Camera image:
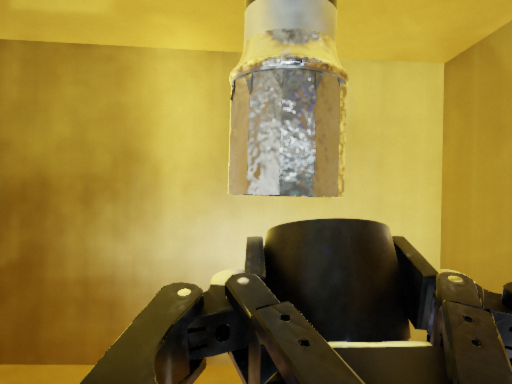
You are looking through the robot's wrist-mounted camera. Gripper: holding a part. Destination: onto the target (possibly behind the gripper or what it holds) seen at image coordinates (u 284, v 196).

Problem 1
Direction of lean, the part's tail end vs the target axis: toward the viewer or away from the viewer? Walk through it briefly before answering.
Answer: If it were straight, the part would be seen about 94° from end-on
It's seen about 80° from end-on
Its tail end leans 94 - 80 = 14° toward the viewer, so its leading end points away from the viewer
So: toward
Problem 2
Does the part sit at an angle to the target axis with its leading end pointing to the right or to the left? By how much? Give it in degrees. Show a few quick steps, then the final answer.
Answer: Leading end at (326, 230)
30 mm back along its center line: (330, 304)
If it were straight, that would be at (324, 301)
The difference has a component of 5.1 px to the right
At about 2.46 px/mm, that's 5.1 / 2.46 = 2.1 mm
Its tail end leans asin(2.1 / 30) = 4° that way, so its leading end points to the left
So: left, 4°
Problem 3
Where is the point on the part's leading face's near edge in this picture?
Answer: (329, 217)
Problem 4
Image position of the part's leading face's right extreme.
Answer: (388, 228)
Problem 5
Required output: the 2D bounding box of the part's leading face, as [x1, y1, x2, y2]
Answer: [266, 217, 389, 239]
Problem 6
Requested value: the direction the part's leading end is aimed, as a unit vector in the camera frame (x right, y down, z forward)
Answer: [-0.01, -0.96, 0.28]
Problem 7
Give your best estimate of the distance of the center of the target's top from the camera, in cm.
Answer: 16.4 cm
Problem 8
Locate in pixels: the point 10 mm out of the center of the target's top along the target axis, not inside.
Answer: (283, 219)
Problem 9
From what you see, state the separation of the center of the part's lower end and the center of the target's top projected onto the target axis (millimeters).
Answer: 14.1 mm
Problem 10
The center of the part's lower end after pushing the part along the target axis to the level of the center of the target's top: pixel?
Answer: (327, 197)
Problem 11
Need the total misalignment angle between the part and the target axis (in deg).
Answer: 15°
